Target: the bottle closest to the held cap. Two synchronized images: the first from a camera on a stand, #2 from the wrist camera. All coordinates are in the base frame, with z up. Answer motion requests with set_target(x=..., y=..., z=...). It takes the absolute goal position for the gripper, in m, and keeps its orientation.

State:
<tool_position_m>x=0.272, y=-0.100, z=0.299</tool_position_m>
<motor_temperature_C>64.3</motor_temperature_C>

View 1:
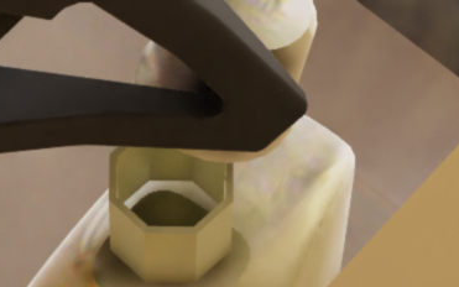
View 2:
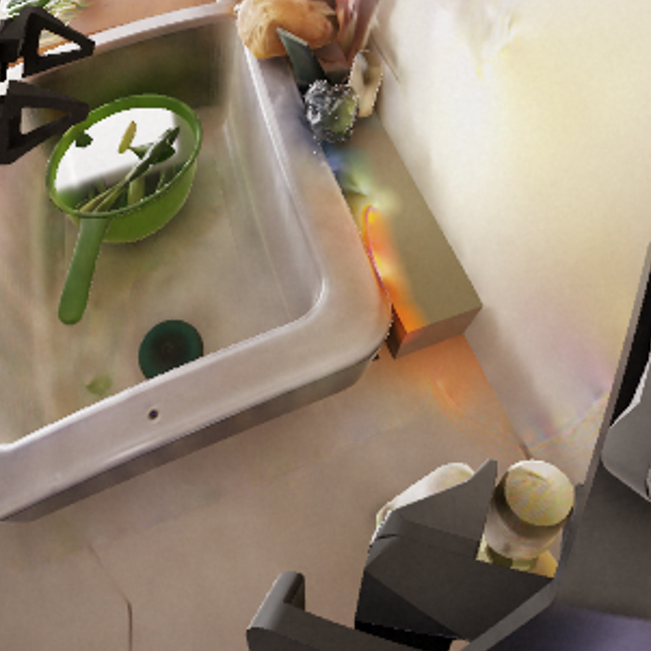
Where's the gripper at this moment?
x=0.272, y=-0.100, z=0.299
